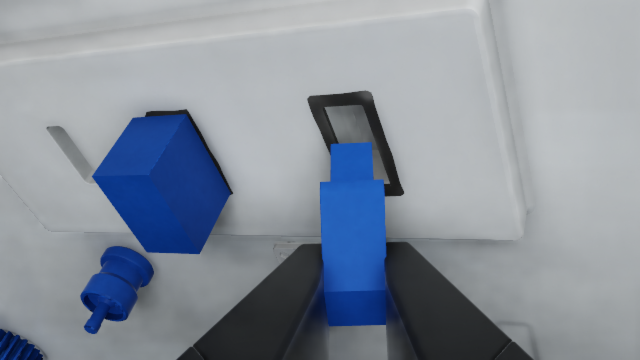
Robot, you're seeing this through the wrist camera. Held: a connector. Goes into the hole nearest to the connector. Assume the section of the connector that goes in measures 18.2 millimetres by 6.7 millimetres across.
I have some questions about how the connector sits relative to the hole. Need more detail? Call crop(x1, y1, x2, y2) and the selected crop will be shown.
crop(170, 40, 460, 330)
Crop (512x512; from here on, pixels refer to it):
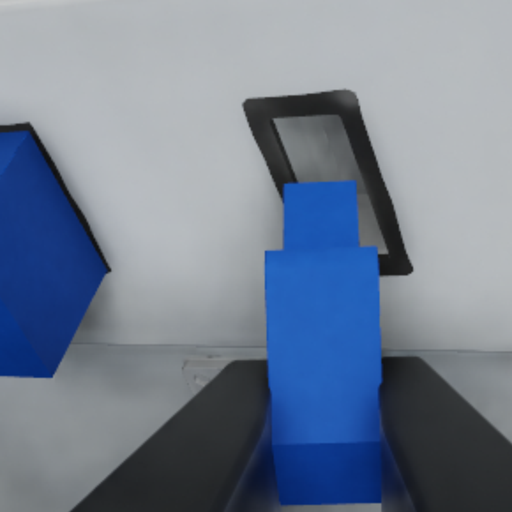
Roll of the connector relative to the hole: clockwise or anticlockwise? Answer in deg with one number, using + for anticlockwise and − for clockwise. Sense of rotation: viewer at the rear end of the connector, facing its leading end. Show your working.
Across its leading end, its midline runs from [289, 249] to [358, 246]
Matched to the hole, that would run from [290, 255] to [356, 240]
So it's rolled about 15° clockwise
Answer: -15
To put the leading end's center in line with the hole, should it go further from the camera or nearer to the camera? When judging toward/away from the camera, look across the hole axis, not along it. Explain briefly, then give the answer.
Leading end at [323, 248], hole at [331, 191]
Gap along the axis ≈ 5.2 mm
Pushed straight in, it lands at [336, 211]
Its miss has a component of 16.9 px further from the camera
Scale that way ≈ 6.87 px/mm
Offset = 16.9 / 6.87 = 2.5 mm
Answer: Nearer
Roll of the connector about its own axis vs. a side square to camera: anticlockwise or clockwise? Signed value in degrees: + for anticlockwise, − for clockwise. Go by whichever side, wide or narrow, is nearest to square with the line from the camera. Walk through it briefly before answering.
Across its leading end, its midline runs from [289, 249] to [358, 246]
Square to the camera, that would run from [289, 248] to [358, 247]
So it's rolled about 1° anticlockwise
Answer: 1
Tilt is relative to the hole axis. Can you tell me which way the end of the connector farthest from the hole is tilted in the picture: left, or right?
Right
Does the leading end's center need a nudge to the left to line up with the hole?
Yes
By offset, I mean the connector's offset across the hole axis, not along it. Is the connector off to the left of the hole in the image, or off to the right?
It's off to the right.
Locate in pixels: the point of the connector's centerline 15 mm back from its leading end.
[326, 371]
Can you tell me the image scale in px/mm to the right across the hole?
10.1
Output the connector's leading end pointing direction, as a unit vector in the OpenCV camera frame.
[0.01, -0.74, 0.67]
